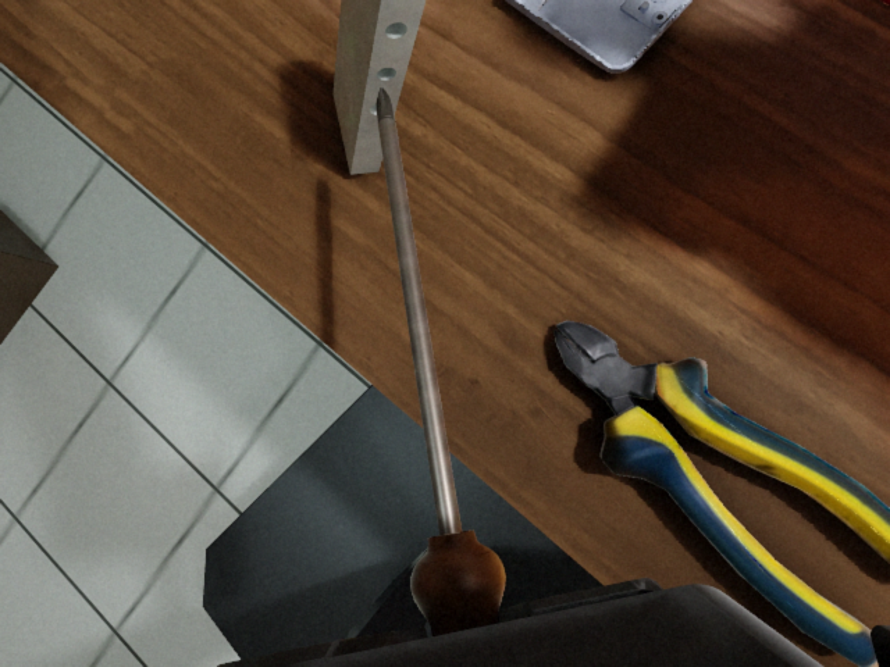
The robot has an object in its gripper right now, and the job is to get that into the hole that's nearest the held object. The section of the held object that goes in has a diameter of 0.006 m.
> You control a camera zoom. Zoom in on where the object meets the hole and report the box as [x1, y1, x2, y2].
[290, 60, 440, 210]
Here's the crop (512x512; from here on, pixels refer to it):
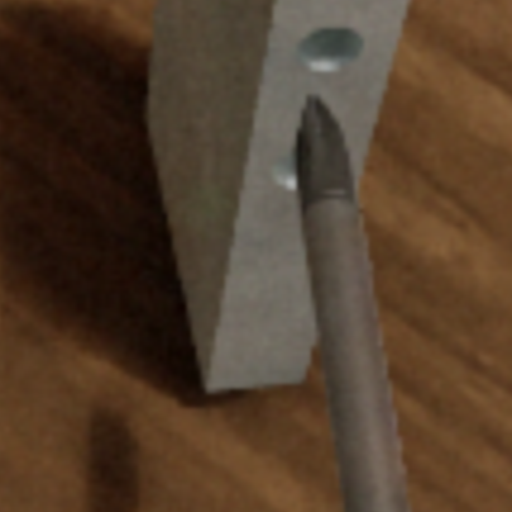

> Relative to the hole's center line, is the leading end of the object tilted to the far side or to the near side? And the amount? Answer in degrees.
Far side, 11°

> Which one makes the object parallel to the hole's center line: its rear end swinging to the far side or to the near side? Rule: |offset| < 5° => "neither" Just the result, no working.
Far side

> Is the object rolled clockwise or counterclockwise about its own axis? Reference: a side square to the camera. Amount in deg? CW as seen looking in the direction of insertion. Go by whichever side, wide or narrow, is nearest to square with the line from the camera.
Hard to tell from this view: somewhere between 47° clockwise and 16° clockwise. A closer look or another angle would help.

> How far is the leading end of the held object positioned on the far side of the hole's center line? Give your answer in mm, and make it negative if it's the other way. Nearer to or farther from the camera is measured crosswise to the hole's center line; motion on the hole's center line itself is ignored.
-2

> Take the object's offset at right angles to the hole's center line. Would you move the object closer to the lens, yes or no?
No

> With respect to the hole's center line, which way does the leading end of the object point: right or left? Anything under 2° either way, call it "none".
Right

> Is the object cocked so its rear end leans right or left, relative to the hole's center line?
Left

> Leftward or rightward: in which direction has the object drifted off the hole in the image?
Leftward

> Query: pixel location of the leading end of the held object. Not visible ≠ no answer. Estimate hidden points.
(311,97)

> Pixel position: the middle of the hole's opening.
(329,49)

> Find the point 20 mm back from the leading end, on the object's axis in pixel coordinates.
(337,262)

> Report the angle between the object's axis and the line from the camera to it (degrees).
47°

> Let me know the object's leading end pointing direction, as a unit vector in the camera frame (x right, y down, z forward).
[-0.16, -0.93, 0.32]

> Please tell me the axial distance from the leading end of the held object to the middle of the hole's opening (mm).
6 mm

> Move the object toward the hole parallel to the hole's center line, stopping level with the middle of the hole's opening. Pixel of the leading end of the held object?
(299,43)
